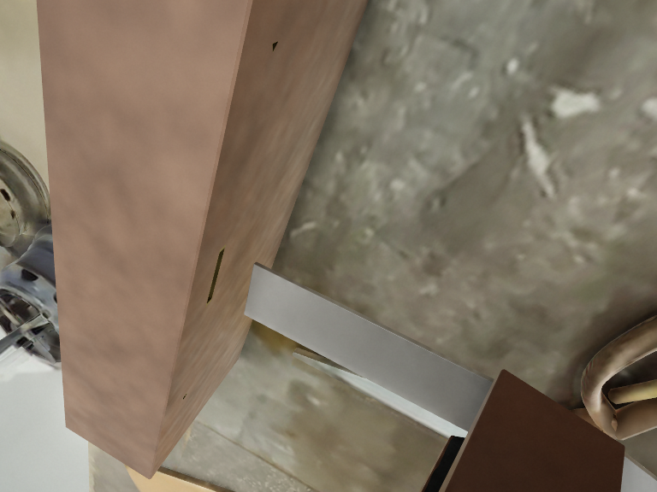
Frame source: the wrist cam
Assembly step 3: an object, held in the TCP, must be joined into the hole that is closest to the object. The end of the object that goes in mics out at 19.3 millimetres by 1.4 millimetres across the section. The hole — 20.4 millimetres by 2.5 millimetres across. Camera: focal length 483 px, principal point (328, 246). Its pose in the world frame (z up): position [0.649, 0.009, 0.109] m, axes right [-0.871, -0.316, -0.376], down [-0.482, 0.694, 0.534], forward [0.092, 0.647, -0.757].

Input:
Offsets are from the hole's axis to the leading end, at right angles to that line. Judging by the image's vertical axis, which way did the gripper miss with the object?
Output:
Up

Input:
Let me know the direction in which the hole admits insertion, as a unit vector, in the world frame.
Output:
[1.00, 0.00, 0.00]

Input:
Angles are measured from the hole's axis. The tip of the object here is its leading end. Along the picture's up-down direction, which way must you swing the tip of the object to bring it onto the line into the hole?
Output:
Upward

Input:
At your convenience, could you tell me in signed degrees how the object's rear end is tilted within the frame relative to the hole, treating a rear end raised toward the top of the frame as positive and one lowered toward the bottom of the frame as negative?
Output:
+2°

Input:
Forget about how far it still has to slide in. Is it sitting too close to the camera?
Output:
No

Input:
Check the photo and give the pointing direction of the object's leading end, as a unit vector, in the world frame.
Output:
[0.99, 0.11, -0.05]

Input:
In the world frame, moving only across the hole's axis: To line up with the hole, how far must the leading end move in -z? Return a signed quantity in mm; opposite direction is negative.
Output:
-4.9

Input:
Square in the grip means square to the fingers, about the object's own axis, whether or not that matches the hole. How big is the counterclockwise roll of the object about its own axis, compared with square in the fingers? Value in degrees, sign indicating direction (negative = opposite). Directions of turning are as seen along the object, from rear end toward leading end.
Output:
-5

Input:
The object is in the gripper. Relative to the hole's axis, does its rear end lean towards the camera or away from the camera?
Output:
Towards

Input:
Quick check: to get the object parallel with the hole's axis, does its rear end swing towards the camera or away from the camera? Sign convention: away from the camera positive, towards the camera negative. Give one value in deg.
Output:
7
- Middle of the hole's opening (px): (215, 277)
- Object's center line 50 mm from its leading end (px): (417, 377)
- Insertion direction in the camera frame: [-0.87, -0.48, 0.09]
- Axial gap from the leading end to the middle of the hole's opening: 8.1 mm
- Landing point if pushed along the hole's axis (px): (223, 273)
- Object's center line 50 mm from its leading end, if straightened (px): (412, 381)
